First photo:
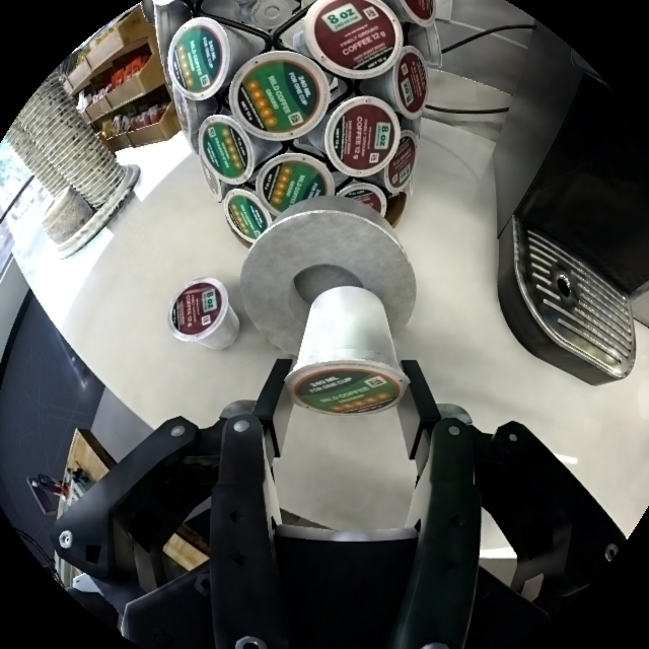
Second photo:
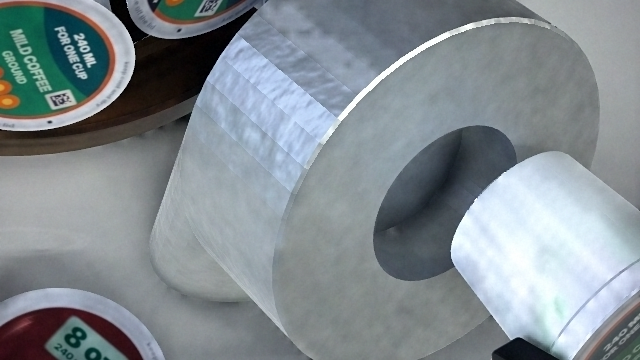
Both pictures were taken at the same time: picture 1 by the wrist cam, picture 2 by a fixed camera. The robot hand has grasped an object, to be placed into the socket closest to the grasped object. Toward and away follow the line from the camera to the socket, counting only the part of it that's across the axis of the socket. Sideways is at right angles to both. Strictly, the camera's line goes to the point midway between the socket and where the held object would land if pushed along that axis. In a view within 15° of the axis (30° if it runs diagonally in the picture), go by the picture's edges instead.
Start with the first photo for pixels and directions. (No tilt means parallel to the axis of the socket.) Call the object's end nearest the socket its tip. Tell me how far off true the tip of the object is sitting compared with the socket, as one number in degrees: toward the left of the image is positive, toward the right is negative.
2°

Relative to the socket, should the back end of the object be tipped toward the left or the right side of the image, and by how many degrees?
Toward the left side, 2 degrees

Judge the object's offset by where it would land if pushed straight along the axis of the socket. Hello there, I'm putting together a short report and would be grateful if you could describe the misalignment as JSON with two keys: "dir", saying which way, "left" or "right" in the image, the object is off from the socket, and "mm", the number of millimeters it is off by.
{"dir": "right", "mm": 11.1}

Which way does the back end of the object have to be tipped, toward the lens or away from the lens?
Toward the lens

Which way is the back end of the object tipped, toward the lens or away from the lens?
Away from the lens
